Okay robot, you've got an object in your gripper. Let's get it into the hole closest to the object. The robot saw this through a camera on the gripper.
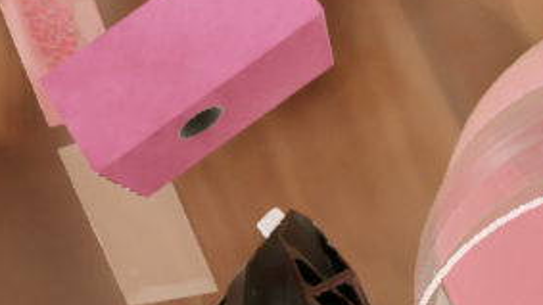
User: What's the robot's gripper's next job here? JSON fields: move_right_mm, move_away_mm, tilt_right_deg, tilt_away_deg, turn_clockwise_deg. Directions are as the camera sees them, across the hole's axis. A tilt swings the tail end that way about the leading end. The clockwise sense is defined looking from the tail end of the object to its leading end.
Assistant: {"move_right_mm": -0.2, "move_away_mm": -5.0, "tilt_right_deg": -8, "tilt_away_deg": -12, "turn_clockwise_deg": 0}

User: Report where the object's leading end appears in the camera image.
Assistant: (266, 215)

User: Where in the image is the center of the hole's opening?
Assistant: (200, 122)

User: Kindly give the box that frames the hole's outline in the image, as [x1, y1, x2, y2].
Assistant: [179, 107, 221, 138]

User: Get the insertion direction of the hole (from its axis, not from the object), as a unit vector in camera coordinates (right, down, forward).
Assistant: [-0.55, -0.76, 0.36]

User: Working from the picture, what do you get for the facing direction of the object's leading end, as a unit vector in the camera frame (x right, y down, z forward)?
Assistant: [-0.68, -0.72, 0.15]

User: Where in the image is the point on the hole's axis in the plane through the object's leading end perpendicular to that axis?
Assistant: (262, 212)

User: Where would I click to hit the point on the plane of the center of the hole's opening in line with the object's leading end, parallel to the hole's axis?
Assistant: (205, 128)
